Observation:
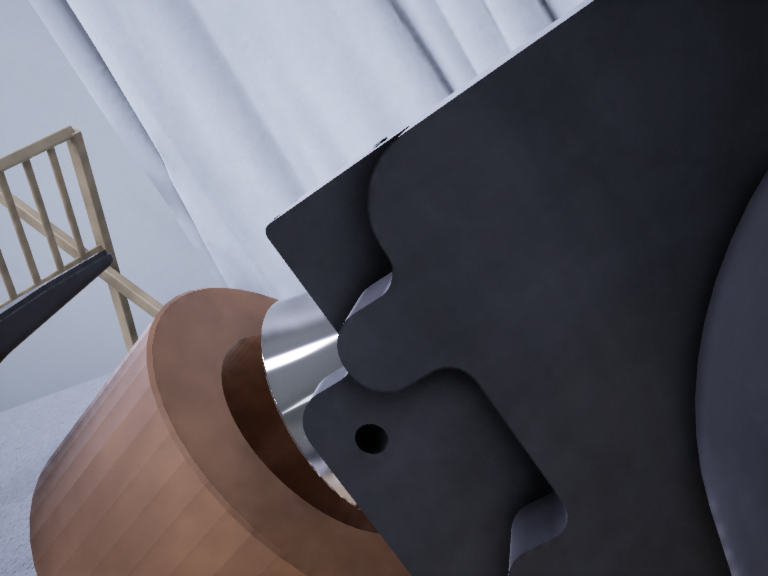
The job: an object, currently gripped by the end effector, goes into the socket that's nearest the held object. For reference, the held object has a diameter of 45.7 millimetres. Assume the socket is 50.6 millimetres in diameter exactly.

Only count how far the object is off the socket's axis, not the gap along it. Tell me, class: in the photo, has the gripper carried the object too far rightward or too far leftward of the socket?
It has carried it too far leftward.
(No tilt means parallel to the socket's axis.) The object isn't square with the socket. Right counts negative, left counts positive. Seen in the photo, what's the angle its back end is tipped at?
-16°
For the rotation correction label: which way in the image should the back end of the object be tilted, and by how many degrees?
Left, 16°
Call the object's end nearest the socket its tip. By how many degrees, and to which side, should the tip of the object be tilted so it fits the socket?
16° to the right
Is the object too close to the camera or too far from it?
Too close
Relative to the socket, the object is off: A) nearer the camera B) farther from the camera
A
